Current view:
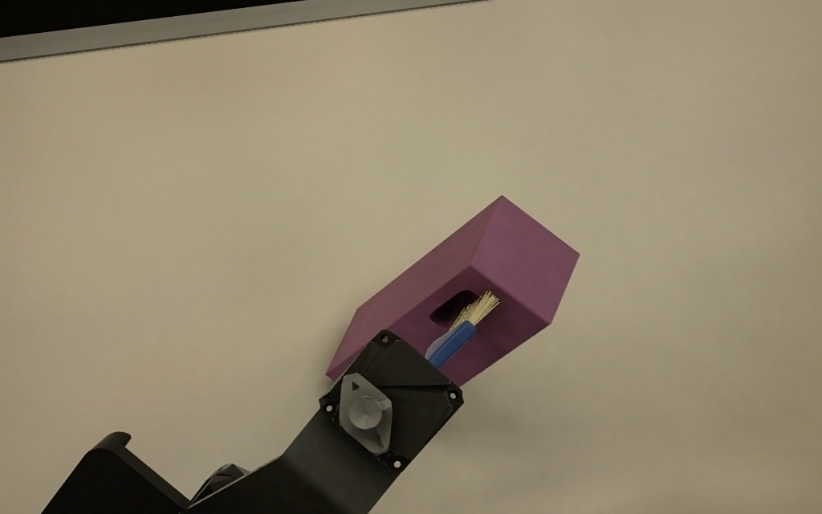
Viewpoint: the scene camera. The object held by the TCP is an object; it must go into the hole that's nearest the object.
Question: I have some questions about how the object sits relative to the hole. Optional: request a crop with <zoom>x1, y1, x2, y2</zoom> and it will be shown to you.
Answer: <zoom>400, 220, 610, 430</zoom>
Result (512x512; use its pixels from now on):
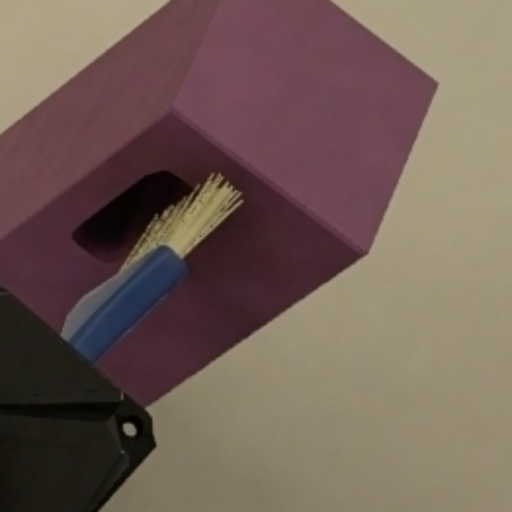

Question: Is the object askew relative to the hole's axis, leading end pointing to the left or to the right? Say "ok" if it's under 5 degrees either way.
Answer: Right

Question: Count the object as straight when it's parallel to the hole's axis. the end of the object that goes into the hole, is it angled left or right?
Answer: right

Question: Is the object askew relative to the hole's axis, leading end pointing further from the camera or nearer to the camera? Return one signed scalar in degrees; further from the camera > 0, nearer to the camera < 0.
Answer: 3

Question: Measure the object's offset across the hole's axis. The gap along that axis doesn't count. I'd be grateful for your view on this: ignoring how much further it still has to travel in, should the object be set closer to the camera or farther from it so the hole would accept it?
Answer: farther

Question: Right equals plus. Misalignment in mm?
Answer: 7.1 mm
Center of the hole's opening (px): (135, 217)
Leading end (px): (198, 208)
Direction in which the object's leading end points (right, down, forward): [0.51, -0.57, 0.64]
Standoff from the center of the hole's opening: 1.3 mm
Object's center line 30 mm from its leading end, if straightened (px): (123, 376)
